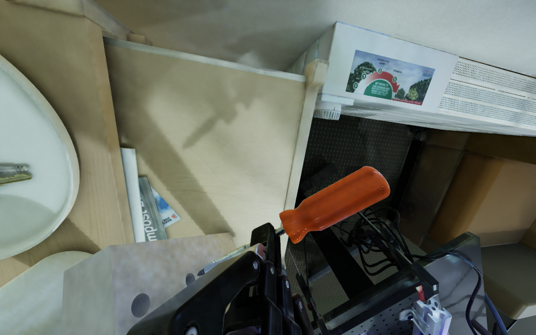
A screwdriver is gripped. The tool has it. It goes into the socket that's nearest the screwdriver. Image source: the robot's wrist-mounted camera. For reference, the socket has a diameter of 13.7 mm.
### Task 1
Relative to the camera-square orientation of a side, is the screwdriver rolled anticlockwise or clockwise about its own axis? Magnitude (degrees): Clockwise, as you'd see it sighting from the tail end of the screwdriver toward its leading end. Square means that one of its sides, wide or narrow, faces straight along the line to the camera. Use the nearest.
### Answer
Hard to tell from this view: probably between 19.0° clockwise and 14.0° anticlockwise. I'd look again from closer, or from another side.
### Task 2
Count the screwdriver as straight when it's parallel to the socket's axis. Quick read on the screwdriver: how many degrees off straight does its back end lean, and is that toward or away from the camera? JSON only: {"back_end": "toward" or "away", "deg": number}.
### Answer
{"back_end": "toward", "deg": 8.0}
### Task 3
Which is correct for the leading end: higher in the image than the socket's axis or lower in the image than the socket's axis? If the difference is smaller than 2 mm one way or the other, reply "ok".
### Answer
ok
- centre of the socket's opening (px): (190, 280)
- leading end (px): (197, 275)
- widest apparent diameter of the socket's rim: 16 px
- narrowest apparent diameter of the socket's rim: 10 px
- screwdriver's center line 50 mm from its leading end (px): (238, 253)
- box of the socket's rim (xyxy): [185, 273, 195, 288]
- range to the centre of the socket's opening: 20.8 cm
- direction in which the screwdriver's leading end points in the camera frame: [-0.84, 0.52, 0.16]
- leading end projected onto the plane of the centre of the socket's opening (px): (190, 279)
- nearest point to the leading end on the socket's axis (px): (198, 276)
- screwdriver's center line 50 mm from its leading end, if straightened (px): (240, 250)
